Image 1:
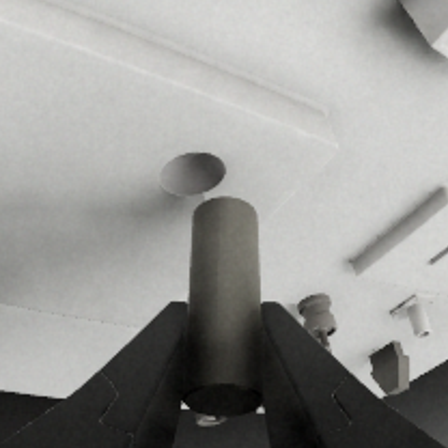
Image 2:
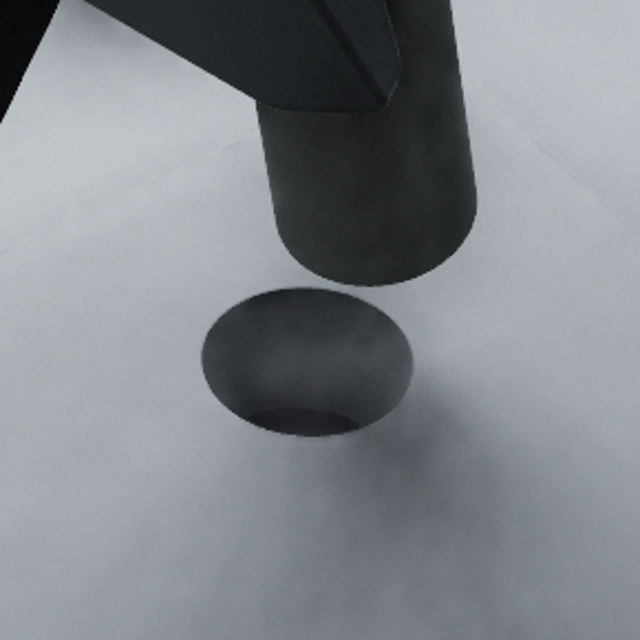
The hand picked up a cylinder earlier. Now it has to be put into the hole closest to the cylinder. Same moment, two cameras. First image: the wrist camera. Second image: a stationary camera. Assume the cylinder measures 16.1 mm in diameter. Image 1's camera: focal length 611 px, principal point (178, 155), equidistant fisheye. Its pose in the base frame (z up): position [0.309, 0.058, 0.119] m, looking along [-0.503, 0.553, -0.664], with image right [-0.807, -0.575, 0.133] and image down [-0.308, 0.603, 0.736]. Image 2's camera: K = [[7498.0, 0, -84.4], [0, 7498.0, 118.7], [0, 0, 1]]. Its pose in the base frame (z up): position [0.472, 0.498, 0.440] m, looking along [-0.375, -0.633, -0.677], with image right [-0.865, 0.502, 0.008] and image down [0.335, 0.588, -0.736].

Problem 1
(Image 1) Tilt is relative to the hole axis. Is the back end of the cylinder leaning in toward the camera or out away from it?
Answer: toward
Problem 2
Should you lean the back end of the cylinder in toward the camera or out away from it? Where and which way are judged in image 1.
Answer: away
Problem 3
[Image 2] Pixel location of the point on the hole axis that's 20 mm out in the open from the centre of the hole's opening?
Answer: (318, 177)
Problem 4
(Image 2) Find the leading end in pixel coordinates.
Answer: (376, 210)
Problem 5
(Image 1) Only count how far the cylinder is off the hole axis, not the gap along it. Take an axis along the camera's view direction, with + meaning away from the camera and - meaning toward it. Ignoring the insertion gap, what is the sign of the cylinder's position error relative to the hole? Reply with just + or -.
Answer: +
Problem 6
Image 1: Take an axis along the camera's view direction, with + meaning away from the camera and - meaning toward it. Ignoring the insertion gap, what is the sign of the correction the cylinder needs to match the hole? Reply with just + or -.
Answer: -
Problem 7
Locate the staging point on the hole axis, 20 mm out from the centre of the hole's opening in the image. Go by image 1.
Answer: (205, 239)
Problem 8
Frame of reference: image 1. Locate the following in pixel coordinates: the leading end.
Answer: (225, 217)
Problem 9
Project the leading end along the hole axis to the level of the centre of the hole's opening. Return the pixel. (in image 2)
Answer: (369, 320)
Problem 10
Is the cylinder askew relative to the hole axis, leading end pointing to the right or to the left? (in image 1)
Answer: right
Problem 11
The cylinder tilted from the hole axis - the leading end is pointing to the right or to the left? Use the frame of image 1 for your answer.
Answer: right
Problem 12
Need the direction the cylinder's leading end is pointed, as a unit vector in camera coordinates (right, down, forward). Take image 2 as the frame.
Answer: [0.14, 0.63, 0.76]
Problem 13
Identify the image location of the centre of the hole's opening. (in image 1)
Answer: (192, 175)
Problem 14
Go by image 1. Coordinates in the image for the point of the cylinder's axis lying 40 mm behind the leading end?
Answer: (223, 362)
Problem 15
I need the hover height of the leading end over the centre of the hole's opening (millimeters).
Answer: 12 mm
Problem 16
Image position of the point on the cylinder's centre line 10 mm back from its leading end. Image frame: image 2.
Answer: (364, 131)
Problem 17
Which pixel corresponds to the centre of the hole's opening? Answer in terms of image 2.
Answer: (307, 360)
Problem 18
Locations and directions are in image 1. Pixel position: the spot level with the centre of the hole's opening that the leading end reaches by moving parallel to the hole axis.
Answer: (216, 179)
